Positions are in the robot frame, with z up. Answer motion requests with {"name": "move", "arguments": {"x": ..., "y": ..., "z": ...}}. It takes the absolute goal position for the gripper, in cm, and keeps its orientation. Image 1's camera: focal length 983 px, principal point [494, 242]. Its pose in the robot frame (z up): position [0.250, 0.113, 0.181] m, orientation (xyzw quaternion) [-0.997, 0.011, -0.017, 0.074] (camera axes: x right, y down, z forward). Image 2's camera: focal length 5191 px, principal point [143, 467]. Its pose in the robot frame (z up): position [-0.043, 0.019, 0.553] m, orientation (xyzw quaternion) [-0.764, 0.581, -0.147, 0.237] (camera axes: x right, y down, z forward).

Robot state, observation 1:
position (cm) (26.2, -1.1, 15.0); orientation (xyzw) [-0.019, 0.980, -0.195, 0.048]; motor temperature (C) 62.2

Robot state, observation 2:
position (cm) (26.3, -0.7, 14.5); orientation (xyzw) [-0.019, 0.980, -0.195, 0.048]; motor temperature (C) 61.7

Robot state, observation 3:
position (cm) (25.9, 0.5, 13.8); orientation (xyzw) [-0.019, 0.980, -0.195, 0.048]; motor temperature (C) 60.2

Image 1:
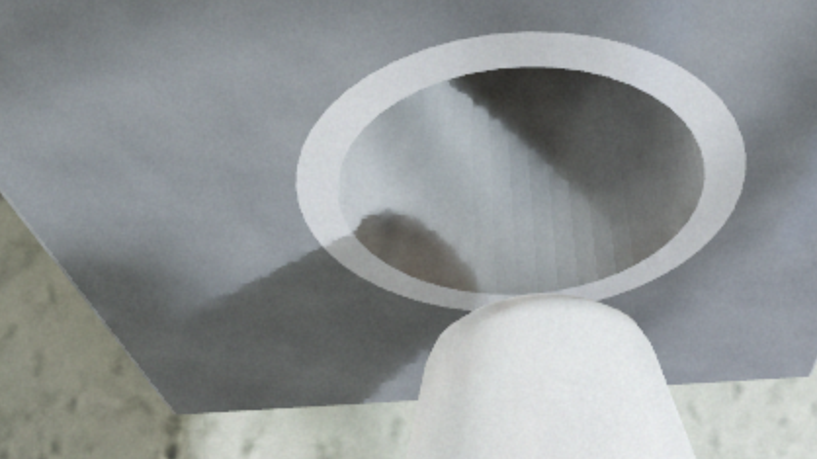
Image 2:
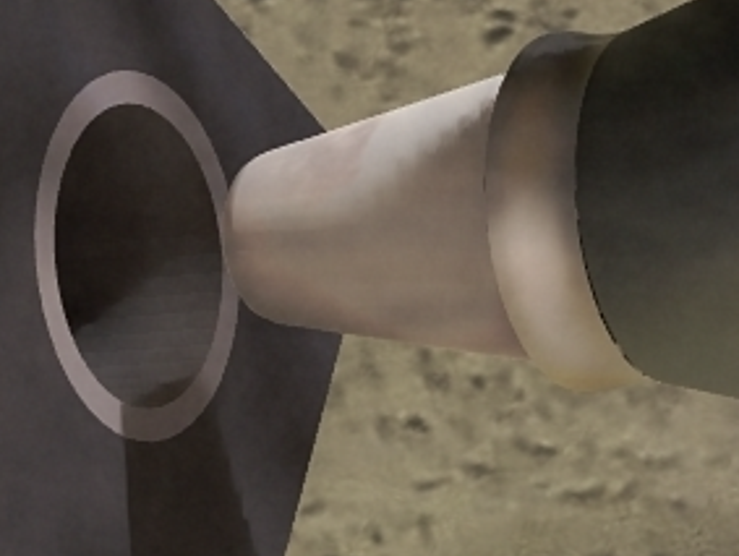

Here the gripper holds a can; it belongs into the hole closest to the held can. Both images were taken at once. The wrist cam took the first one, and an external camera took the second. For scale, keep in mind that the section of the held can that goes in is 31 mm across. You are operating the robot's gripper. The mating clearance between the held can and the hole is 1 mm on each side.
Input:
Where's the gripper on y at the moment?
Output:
0.5 cm
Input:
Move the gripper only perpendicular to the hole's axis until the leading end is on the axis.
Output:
{"name": "move", "arguments": {"x": 25.8, "y": 0.5, "z": 13.8}}
